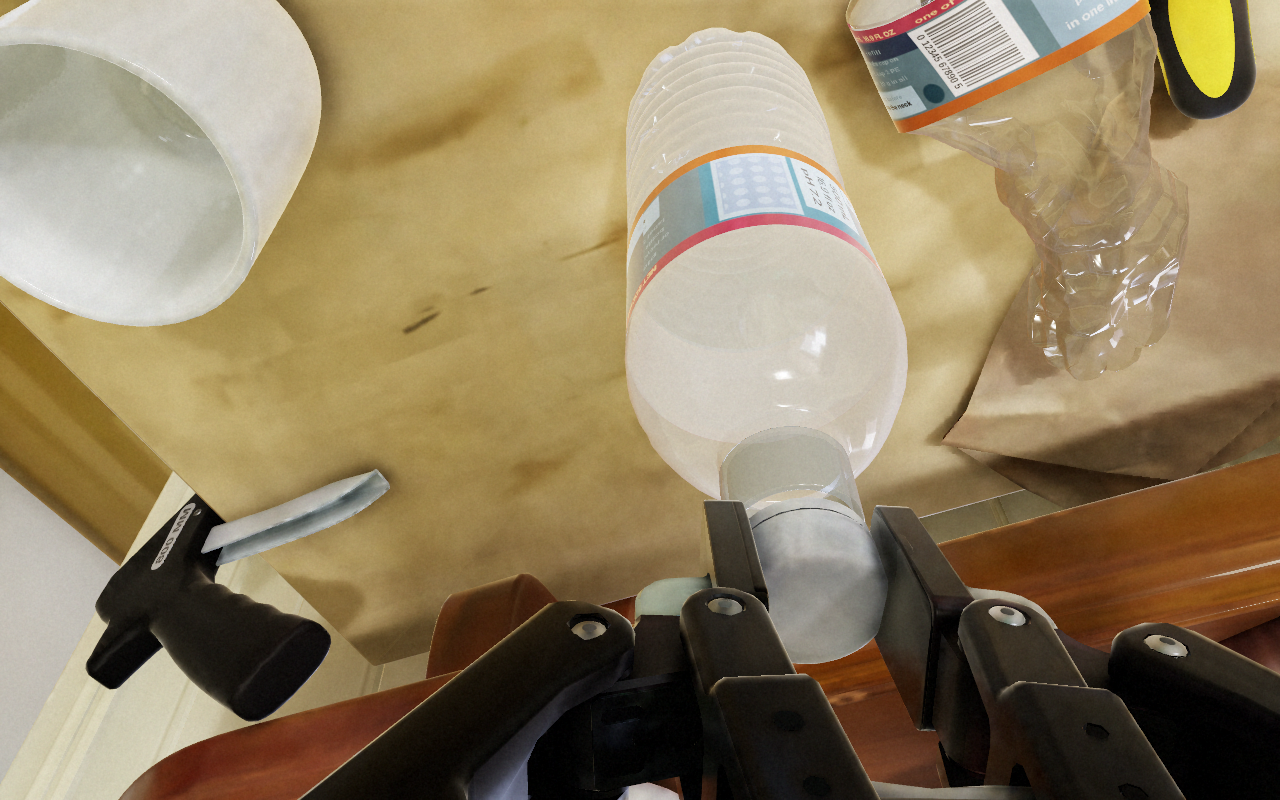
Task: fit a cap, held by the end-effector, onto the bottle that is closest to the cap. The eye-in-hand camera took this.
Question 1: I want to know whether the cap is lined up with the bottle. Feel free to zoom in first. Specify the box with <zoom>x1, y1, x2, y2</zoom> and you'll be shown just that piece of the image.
<zoom>690, 430, 920, 660</zoom>
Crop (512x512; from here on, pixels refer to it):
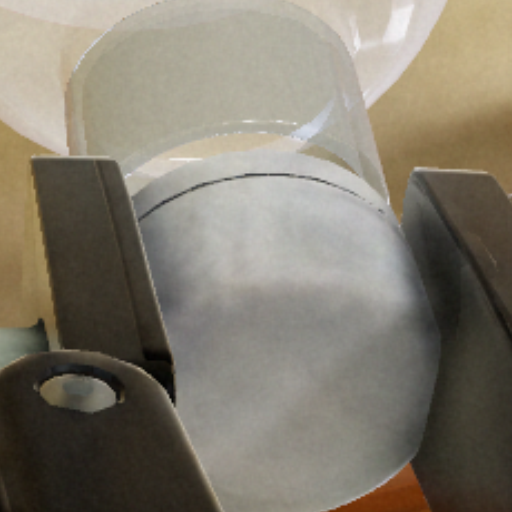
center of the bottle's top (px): (234, 231)
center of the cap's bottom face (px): (245, 278)
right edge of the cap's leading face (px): (407, 248)
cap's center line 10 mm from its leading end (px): (266, 358)
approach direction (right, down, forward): [-0.01, -0.64, 0.77]
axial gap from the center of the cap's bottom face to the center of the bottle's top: 4.3 mm
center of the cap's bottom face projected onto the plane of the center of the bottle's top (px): (238, 238)
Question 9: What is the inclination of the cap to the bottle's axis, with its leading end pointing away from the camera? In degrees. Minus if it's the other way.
+11
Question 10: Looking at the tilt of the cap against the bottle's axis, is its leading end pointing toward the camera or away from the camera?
away
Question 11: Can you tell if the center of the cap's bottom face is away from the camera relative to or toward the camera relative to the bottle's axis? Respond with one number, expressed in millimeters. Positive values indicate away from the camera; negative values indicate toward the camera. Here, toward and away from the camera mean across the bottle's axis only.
+1.0
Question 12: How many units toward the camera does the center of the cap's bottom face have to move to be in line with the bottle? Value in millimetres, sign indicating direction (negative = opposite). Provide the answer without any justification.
+1.0
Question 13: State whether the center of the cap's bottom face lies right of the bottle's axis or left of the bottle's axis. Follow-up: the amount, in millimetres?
0.2 mm right
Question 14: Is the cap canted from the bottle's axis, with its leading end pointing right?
no
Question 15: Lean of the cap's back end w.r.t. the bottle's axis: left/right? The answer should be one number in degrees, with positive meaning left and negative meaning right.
-3
